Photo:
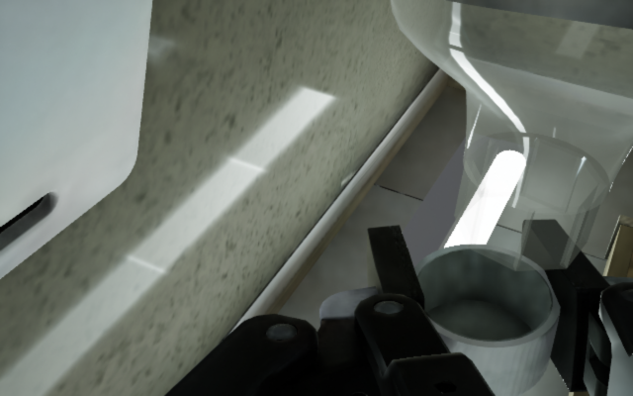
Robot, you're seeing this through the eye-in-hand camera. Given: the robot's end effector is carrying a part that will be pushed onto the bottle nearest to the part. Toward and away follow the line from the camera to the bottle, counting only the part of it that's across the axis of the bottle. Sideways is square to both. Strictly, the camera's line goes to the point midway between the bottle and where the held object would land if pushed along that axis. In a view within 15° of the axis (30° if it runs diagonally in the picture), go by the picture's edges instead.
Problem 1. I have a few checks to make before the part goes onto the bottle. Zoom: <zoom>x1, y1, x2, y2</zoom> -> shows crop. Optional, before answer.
<zoom>293, 56, 633, 396</zoom>
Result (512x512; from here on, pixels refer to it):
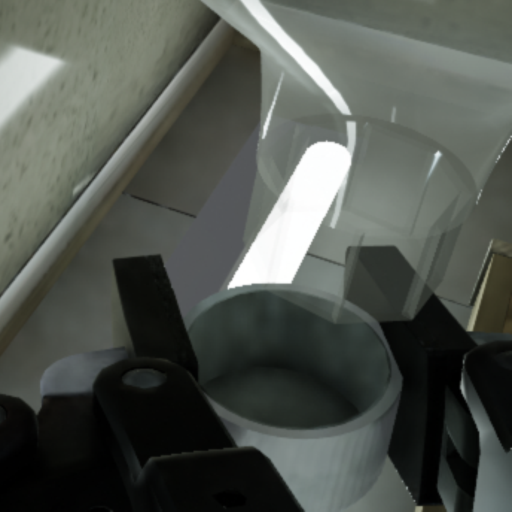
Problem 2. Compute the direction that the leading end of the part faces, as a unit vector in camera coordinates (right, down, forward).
[-0.03, -0.81, -0.59]
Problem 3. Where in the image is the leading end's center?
[286, 354]
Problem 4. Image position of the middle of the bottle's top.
[340, 259]
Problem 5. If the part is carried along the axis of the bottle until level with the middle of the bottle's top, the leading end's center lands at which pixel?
[306, 272]
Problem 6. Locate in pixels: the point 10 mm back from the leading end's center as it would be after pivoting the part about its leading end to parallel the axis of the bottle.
[272, 406]
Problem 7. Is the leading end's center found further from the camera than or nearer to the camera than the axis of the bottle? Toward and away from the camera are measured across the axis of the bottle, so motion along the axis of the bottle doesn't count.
nearer
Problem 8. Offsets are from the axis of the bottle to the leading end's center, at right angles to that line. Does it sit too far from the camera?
No.
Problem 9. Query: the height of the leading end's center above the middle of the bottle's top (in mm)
14.3 mm
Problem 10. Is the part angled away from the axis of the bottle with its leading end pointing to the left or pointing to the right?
left
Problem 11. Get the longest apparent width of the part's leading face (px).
234 px
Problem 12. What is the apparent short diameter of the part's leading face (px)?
154 px
